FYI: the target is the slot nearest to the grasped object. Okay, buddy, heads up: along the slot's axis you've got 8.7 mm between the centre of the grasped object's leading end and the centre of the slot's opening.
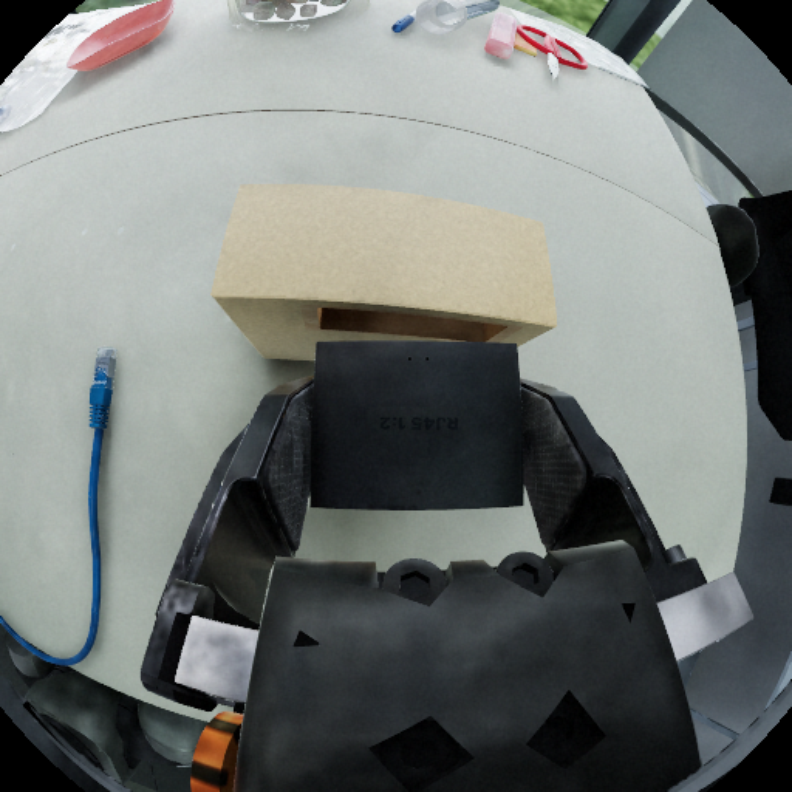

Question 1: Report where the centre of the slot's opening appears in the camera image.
(411, 326)
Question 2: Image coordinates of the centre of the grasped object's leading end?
(416, 351)
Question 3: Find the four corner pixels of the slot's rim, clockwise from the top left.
(317, 307), (508, 326), (483, 343), (319, 329)
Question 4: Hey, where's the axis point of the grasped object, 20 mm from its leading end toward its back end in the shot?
(417, 419)
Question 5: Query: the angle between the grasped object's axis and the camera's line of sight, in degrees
72
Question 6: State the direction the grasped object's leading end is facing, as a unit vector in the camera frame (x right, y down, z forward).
[0.01, -0.98, 0.19]
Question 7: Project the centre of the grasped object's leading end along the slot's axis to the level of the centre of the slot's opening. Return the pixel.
(417, 323)
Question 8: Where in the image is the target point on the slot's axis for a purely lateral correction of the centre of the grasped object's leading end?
(410, 353)
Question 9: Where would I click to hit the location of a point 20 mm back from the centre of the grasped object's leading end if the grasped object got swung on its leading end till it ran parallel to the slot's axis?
(415, 419)
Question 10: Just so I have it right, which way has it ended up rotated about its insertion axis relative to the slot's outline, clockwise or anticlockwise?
Anticlockwise
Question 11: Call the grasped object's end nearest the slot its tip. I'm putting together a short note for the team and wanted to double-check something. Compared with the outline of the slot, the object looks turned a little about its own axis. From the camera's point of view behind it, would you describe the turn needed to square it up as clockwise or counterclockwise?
Clockwise
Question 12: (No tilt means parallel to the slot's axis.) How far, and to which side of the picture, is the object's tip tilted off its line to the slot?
2° to the left
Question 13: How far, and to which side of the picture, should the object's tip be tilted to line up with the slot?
2° to the right
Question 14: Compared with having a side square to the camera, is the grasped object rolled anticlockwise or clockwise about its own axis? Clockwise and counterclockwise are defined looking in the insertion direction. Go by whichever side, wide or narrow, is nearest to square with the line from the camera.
clockwise
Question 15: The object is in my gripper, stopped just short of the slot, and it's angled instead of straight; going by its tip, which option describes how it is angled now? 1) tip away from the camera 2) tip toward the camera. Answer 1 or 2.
1
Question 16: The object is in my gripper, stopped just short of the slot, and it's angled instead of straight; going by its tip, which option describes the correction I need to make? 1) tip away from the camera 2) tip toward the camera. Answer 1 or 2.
2
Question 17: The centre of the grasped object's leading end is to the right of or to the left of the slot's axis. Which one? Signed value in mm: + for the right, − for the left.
+1.7
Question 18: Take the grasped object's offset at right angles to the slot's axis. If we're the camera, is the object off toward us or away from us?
toward us
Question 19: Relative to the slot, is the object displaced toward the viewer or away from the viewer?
Toward the viewer
